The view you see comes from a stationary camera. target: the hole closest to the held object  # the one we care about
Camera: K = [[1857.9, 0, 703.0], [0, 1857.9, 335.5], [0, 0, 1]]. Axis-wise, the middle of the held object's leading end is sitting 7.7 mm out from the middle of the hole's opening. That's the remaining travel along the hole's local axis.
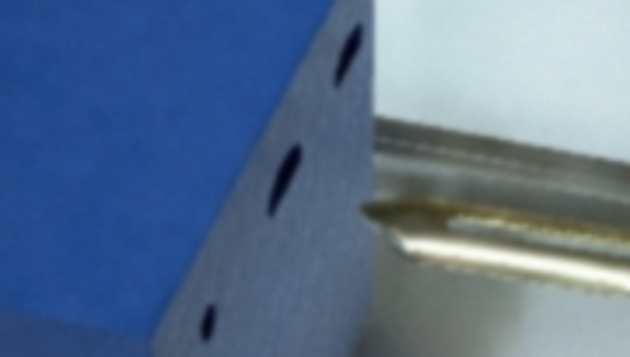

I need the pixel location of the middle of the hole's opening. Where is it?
[284, 176]
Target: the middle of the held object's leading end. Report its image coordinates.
[359, 208]
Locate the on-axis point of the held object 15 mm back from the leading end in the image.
[500, 236]
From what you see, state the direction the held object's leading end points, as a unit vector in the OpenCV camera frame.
[-0.98, -0.20, 0.03]
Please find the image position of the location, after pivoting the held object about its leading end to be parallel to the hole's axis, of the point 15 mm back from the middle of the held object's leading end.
[500, 237]
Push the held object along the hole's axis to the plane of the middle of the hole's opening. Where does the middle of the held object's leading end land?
[286, 193]
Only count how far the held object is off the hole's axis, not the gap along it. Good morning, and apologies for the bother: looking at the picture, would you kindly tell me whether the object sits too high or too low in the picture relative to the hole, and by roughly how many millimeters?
Too low, by 2 mm
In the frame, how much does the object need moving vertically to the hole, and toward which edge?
2 mm, toward the top edge
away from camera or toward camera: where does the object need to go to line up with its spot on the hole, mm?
toward camera, 2 mm
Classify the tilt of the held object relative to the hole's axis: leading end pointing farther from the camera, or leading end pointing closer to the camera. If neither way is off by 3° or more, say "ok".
ok
